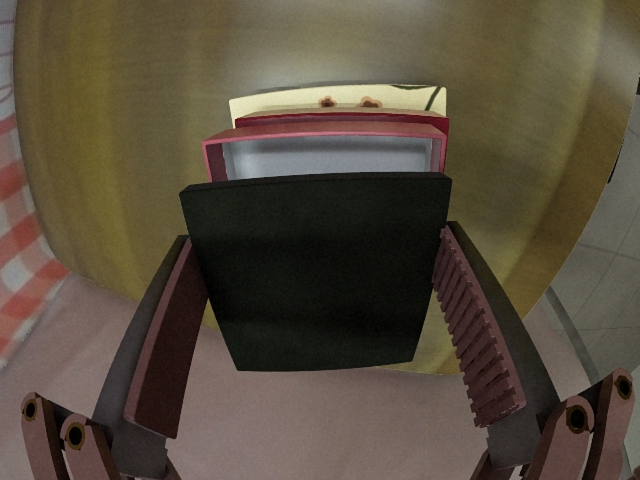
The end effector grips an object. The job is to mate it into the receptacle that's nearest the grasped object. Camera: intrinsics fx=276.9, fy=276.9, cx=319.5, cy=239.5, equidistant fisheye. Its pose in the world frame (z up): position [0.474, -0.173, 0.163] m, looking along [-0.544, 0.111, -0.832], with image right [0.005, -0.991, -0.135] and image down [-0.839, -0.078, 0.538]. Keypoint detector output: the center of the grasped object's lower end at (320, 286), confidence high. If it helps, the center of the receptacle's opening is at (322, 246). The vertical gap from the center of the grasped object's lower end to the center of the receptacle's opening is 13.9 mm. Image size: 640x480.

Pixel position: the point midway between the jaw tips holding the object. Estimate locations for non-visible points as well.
(317, 232)
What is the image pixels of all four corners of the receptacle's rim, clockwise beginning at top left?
(204, 144), (443, 138), (411, 322), (247, 312)
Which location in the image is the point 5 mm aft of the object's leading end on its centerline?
(321, 296)
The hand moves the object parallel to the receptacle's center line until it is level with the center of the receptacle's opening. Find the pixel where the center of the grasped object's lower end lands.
(325, 262)
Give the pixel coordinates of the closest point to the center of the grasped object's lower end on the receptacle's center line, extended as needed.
(317, 269)
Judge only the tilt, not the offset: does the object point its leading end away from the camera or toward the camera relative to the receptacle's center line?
Away
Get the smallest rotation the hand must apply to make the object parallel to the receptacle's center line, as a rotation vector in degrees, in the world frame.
[-10, -4, 0]
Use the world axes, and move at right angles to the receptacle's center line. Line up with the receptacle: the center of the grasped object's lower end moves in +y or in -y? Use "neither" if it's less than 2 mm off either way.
neither
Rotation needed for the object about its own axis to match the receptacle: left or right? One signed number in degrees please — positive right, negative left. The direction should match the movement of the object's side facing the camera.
0
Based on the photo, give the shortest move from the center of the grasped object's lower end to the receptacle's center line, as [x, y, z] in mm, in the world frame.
[7.7, 1.2, 0.0]
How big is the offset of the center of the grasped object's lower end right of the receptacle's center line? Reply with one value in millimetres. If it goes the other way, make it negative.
2.3
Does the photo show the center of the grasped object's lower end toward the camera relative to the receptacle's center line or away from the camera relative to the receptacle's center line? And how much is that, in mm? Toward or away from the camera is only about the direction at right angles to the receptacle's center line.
Away, 7.4 mm
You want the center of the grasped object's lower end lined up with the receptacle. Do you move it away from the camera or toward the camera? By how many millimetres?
Toward, 7.4 mm
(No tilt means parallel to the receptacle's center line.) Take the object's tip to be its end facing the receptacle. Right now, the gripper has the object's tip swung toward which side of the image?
Left
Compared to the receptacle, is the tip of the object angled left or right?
Left.
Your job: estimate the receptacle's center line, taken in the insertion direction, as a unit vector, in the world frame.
[0.00, 0.00, -1.00]
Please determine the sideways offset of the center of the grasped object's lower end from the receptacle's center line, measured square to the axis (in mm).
7.8 mm
